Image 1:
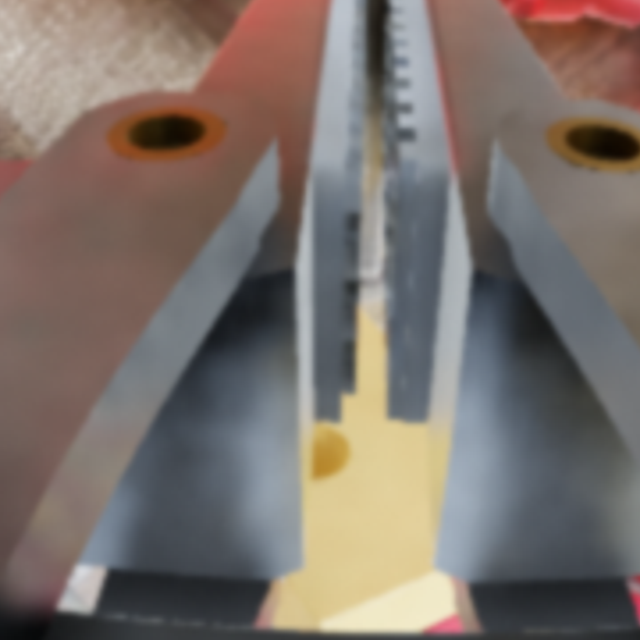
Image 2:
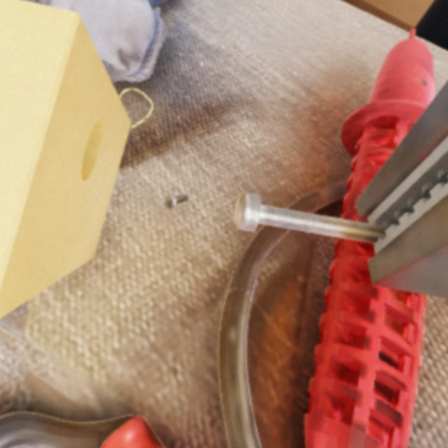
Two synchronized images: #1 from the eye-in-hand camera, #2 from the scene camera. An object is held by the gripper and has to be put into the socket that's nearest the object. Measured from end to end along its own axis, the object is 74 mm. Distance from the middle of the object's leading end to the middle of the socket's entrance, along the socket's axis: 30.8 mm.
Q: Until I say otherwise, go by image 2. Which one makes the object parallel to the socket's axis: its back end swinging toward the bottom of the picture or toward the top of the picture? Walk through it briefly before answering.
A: Leading end at x=236, y=209
20 mm back along its center line: x=343, y=228
If it were straight, that would be at x=344, y=238
The difference has a component of 9.4 px toward the top of the picture
At about 5.38 px/mm, that's 9.4 / 5.38 = 1.7 mm
Its back end leans asin(1.7 / 20) = 5° that way, so its leading end points toward the bottom of the picture
Answer: down
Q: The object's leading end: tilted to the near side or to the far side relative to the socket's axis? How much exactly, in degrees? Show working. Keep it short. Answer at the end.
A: Leading end at x=236, y=209
20 mm back along its center line: x=343, y=228
If it were straight, that would be at x=344, y=238
The difference has a component of 2.6 px to the far side
At about 2.38 px/mm, that's 2.6 / 2.38 = 1.1 mm
Its back end leans asin(1.1 / 20) = 3° that way, so its leading end points to the near side
Answer: near side, 3 degrees
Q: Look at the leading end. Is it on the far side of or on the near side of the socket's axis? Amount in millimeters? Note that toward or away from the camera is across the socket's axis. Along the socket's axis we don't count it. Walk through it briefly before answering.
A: Image 2: leading end at x=236, y=209, socket at x=92, y=151
Image 1: leading end at x=366, y=294, socket at x=310, y=450
Let g be the gap along the axis, d the offset away from image 2's camera, and s the offset downward in image 2
s ≈ 3.9 mm
In image 2 it looks 29.3 mm out along the axis: 0.97 g + 0.23 d - 0.01 s = 29.3
In image 1 it looks 4.8 mm across the axis (right is positive): -0.63 d + 0.78 s = 4.8
Solving: g = 30.9 mm, d = -2.8 mm
Answer: near side, 2.8 mm
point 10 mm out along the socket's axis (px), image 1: x=316, y=403
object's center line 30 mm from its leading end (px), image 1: x=373, y=87
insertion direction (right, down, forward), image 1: [-0.12, 0.86, 0.50]
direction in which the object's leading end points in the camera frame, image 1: [-0.02, 0.86, 0.50]
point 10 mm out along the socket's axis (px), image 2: x=138, y=163
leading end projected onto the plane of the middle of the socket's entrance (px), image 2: x=84, y=168
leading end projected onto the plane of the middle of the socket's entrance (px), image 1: x=340, y=453
